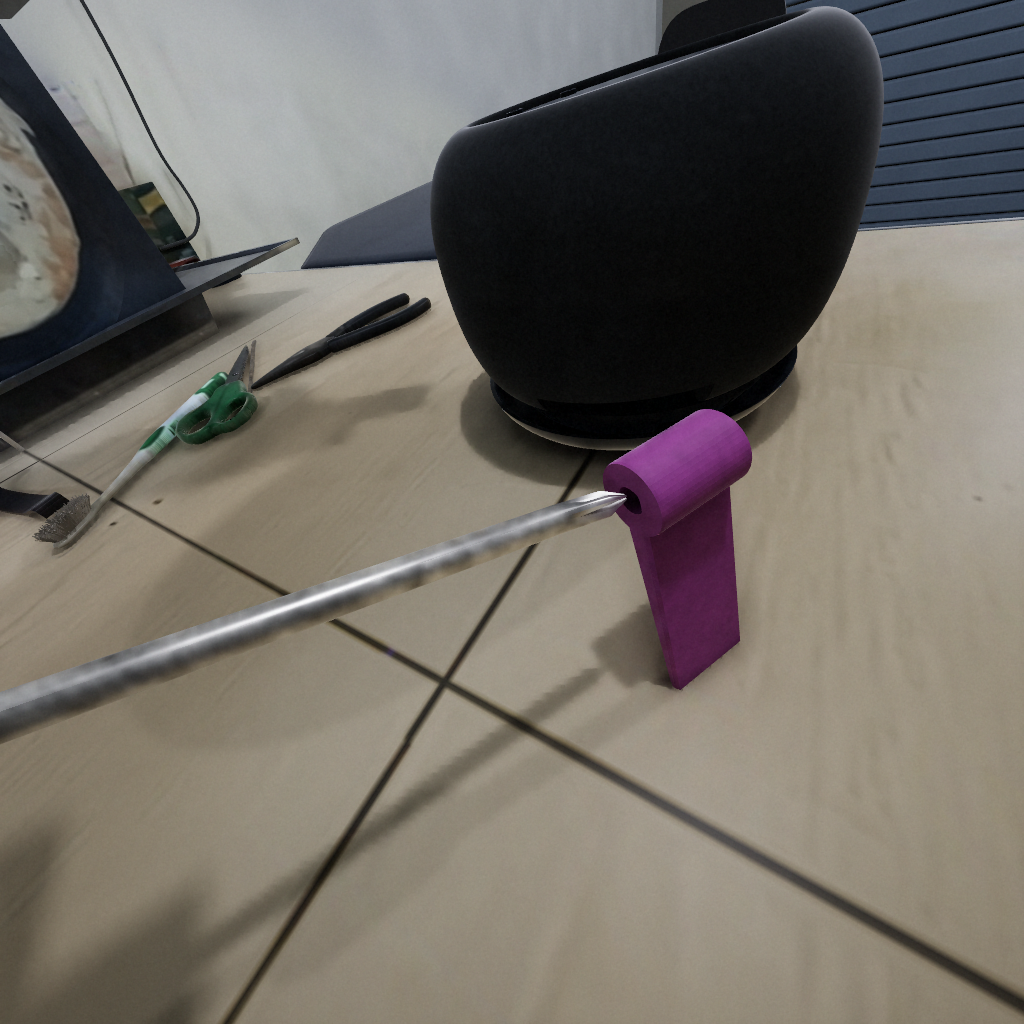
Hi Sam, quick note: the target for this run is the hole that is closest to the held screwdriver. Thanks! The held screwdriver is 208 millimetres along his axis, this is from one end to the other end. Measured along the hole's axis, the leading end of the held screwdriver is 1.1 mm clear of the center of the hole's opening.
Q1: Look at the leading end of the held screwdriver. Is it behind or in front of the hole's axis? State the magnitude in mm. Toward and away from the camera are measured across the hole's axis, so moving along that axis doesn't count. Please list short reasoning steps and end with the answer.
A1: Leading end at (624, 496), hole at (630, 500)
Gap along the axis ≈ 1.1 mm
Pushed straight in, it lands at (628, 494)
Its miss has a component of 2.5 px toward the viewer
Scale that way ≈ 2.45 px/mm
Offset = 2.5 / 2.45 = 1.0 mm
Final answer: in front, 1.0 mm
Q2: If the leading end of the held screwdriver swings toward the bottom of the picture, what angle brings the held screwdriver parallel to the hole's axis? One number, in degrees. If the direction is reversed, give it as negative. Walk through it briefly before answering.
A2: Leading end at (624, 496)
50 mm back along its center line: (373, 585)
If it were straight, that would be at (399, 640)
The difference has a component of 56.0 px toward the top of the picture
At about 6.18 px/mm, that's 56.0 / 6.18 = 9.1 mm
Its rear end leans asin(9.1 / 50) = 10° that way, so its leading end points toward the bottom of the picture
Final answer: -10
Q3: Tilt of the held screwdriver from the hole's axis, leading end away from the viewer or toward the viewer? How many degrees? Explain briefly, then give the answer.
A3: If it were straight, the held screwdriver would be seen about 62° from end-on
It's seen about 52° from end-on
Its rear end leans 62 - 52 = 10° toward the viewer, so its leading end points away from the viewer
Final answer: away, 10°
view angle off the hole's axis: 62°
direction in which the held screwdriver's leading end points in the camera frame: [0.87, -0.29, 0.39]
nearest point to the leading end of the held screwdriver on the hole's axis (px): (626, 503)
